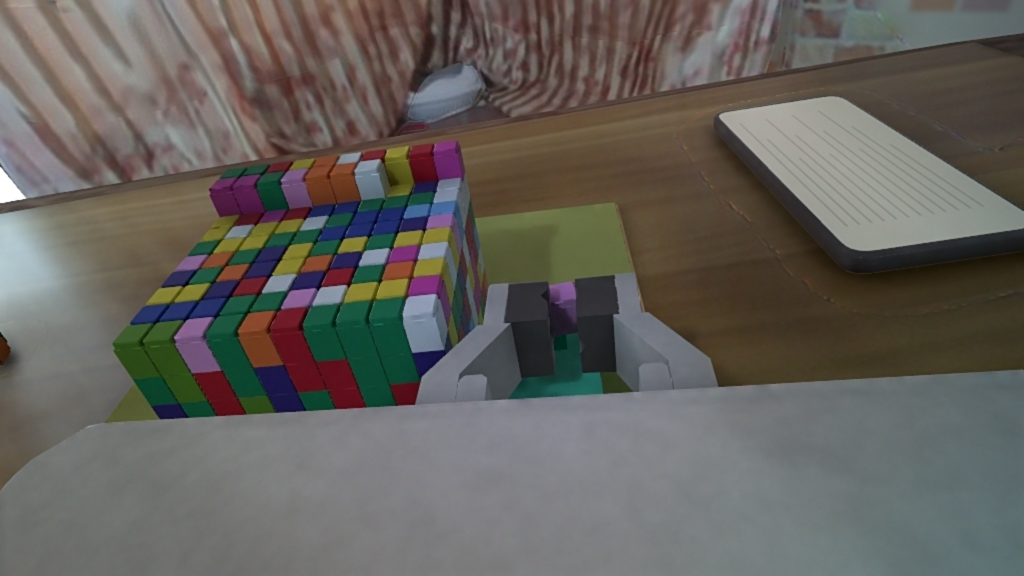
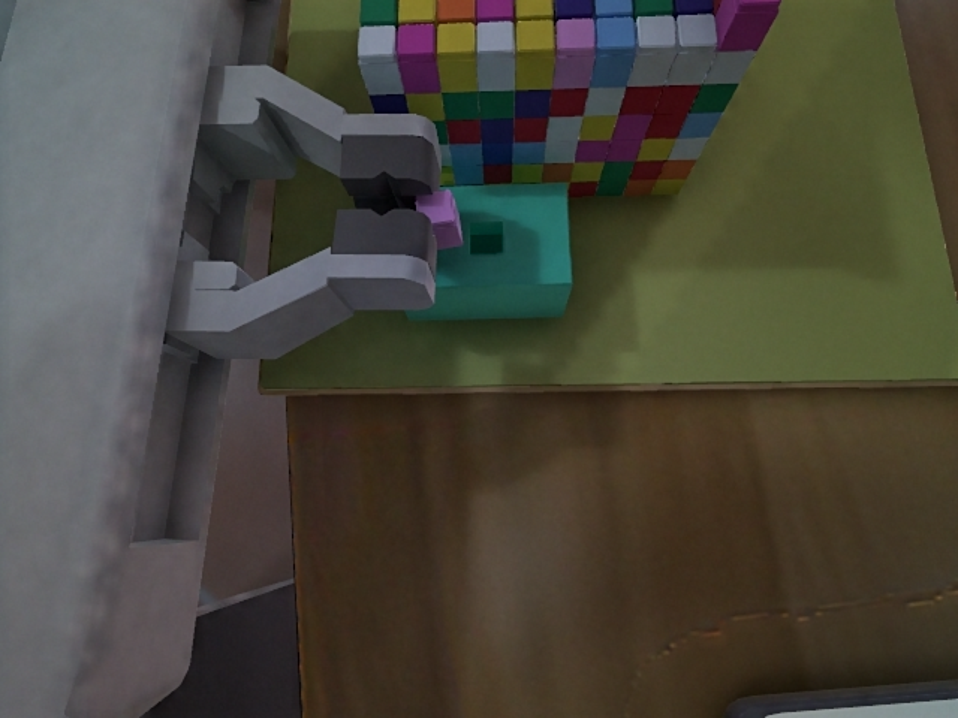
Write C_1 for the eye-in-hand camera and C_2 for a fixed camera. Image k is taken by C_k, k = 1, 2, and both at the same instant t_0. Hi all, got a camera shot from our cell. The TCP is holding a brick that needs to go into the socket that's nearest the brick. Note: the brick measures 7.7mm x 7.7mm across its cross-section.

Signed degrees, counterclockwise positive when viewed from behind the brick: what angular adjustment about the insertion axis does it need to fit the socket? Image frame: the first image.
-7
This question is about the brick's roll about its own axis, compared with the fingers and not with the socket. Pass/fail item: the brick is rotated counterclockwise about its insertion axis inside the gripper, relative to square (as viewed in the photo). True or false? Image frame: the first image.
True
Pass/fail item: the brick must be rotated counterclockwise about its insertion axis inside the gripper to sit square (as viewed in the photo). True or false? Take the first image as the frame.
False
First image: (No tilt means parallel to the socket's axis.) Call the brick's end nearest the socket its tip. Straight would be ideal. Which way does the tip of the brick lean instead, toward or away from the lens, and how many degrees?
Away from the lens, 4°
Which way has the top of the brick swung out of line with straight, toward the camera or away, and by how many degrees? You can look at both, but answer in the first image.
Toward the camera, 4°
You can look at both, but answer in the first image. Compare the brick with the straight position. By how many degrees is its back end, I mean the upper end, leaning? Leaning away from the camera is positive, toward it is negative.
-4°
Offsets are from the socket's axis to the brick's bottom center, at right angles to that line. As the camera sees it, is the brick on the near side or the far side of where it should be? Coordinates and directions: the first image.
the near side
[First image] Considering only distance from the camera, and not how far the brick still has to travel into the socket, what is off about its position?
It is too close to the camera
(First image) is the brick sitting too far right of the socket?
yes
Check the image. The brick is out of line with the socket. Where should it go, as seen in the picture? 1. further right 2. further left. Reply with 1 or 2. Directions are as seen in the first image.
2
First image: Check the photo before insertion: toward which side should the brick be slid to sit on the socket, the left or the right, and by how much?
The left, 4 mm
